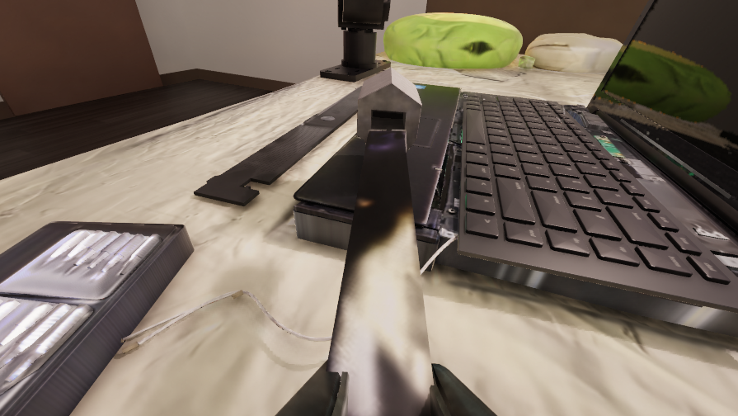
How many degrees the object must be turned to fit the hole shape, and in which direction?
7.0° clockwise
